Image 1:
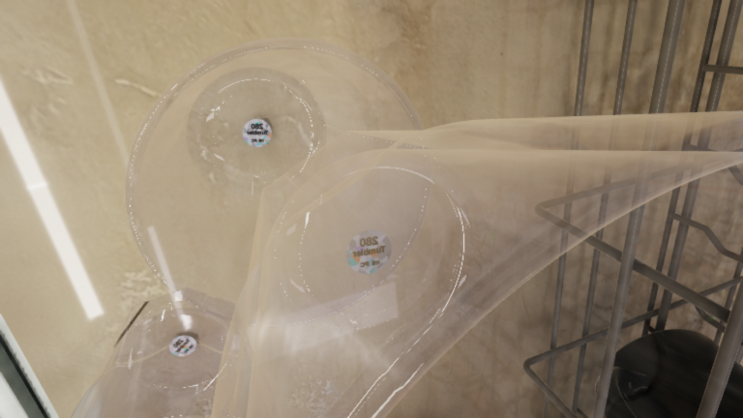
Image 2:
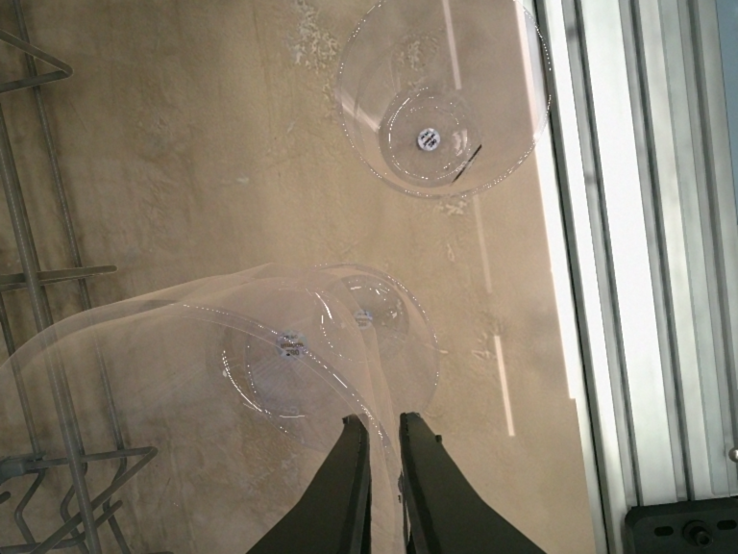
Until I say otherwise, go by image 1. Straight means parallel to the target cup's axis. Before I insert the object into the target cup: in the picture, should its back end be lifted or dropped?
Dropped
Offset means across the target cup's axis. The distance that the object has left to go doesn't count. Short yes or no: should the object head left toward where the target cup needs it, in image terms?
Yes
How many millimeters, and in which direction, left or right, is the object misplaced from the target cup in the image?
15 mm, right
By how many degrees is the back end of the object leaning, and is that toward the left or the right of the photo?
1.8°, toward the left.
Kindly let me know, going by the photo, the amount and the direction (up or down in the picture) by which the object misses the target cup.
Down, 12 mm
